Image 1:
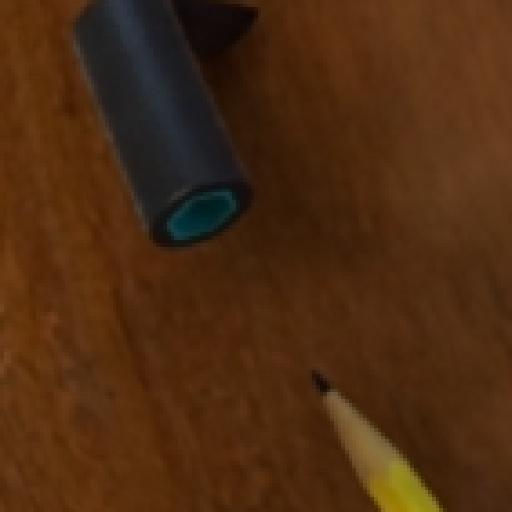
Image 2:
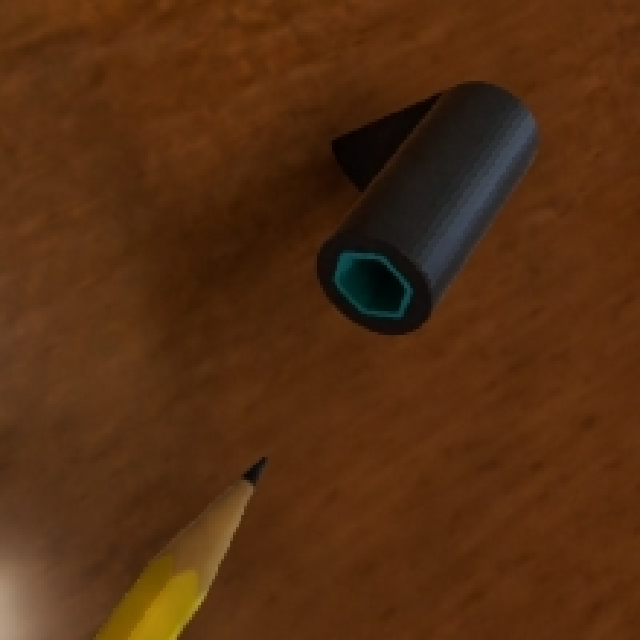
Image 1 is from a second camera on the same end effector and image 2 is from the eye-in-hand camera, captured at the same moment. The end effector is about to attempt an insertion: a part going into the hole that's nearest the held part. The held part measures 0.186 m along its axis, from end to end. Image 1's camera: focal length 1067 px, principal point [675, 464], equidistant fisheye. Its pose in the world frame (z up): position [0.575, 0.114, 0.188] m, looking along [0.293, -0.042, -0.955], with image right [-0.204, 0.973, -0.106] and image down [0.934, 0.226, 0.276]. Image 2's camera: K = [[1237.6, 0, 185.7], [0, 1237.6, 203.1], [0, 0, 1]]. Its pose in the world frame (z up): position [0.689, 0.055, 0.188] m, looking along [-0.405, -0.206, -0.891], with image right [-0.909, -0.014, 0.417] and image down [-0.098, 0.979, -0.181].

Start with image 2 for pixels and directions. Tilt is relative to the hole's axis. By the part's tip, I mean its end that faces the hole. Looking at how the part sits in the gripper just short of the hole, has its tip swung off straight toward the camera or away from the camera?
Its tip has swung 10° toward the camera.
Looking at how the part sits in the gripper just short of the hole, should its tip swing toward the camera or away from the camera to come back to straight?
Its tip should swing 10° away from the camera.
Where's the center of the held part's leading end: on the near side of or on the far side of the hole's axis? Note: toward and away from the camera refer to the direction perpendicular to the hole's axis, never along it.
Far side
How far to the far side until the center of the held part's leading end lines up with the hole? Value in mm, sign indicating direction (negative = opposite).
-4.8
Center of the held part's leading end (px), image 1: [311, 368]
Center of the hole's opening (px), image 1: [202, 215]
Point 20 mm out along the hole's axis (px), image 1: [253, 326]
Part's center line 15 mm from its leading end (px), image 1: [370, 453]
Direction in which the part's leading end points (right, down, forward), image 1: [-0.58, -0.81, -0.08]
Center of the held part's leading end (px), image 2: [265, 456]
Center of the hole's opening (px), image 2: [372, 285]
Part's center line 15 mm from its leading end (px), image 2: [196, 553]
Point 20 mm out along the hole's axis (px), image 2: [302, 380]
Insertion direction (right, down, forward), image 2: [0.53, -0.55, 0.64]
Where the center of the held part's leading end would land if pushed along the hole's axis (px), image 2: [369, 312]
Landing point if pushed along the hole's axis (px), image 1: [233, 204]
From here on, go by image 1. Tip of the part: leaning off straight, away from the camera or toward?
Toward
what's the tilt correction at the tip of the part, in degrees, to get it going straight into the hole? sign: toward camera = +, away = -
-6°
